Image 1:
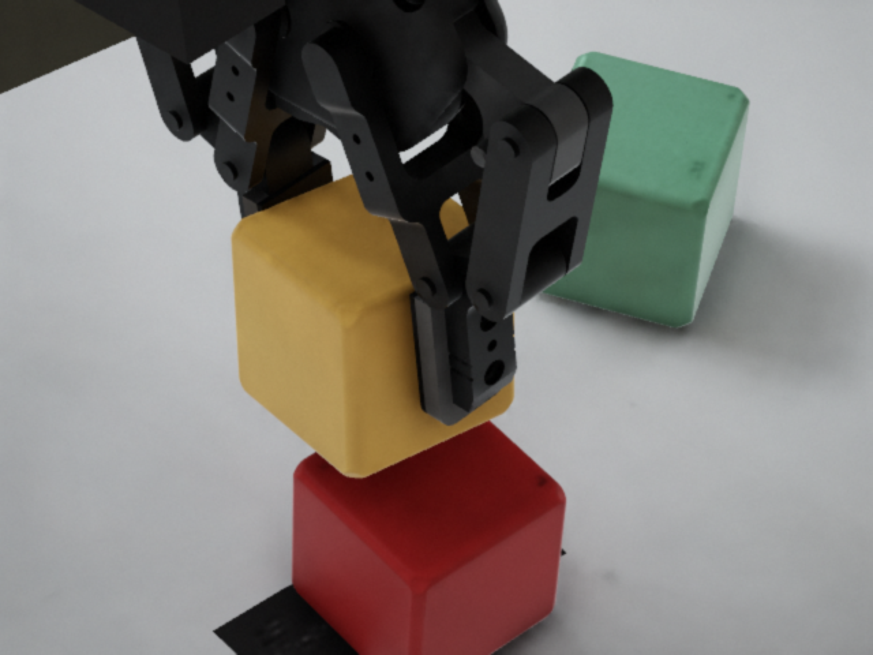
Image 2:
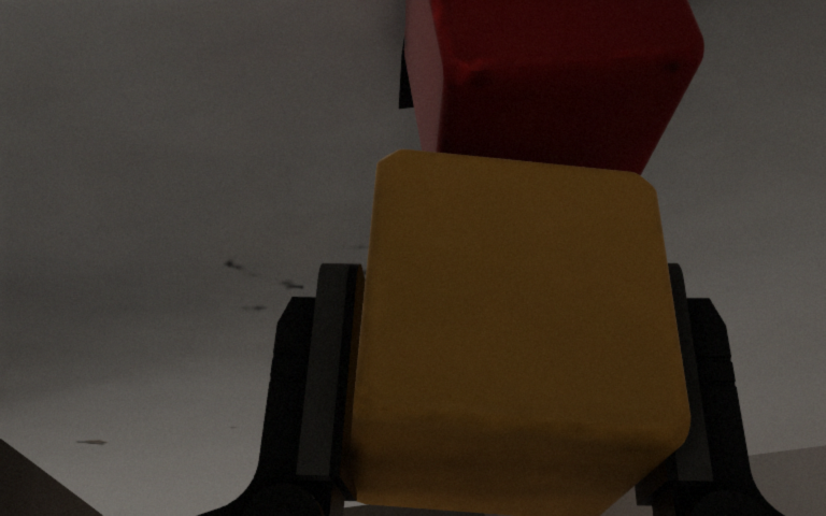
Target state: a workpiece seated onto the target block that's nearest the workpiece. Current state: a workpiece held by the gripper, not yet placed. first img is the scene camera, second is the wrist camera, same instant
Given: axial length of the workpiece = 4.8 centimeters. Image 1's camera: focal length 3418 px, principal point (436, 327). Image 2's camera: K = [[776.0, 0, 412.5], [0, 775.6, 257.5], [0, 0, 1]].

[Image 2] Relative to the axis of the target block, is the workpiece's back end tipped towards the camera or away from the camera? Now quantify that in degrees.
Towards, 9°

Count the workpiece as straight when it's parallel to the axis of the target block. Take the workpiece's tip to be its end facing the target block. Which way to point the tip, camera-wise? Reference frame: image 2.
Toward the camera.

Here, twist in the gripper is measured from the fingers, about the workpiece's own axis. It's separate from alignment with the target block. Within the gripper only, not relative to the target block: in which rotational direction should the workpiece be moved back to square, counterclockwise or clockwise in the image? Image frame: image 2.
Counterclockwise

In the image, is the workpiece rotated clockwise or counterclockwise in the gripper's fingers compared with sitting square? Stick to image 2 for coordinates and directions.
clockwise

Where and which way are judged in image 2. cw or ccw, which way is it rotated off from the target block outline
cw

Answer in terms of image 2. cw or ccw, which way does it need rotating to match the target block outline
ccw

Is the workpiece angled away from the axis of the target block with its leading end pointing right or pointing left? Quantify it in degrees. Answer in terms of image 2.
Right, 9°
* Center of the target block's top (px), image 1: (430, 476)
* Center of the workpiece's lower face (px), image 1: (376, 400)
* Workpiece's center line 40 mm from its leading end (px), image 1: (372, 259)
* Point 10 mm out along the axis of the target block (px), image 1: (431, 449)
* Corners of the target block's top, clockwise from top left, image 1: (290, 463), (441, 372), (570, 490), (418, 587)
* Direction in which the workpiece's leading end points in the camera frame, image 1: [0.01, 0.82, 0.58]
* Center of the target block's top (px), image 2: (556, 142)
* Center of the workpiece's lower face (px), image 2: (494, 233)
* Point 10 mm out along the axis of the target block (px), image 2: (568, 183)
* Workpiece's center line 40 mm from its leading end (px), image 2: (495, 431)
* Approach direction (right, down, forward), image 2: [-0.14, -0.88, 0.45]
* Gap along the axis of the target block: 16.7 mm
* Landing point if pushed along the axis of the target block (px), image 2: (478, 162)
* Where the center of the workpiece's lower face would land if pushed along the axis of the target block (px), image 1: (374, 446)
